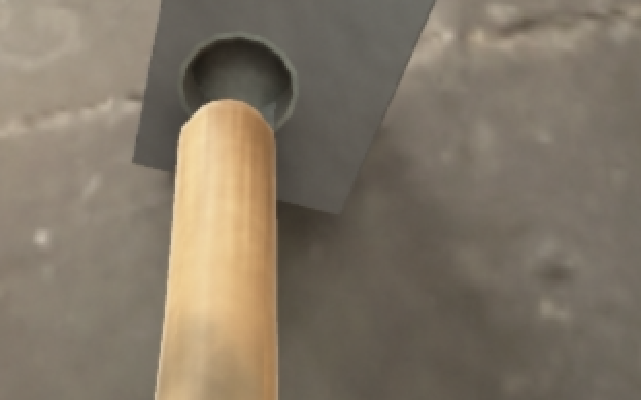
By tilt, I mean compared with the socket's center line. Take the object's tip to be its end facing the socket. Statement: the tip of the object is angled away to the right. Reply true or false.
false
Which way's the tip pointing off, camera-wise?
Toward the camera.
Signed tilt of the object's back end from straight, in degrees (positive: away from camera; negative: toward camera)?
+9.6°
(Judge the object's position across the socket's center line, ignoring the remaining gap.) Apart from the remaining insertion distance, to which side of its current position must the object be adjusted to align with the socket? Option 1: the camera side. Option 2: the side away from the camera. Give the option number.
1
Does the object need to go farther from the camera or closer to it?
Closer to the camera, by 11.2 mm.
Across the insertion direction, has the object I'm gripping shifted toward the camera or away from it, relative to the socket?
It has shifted away from the camera.
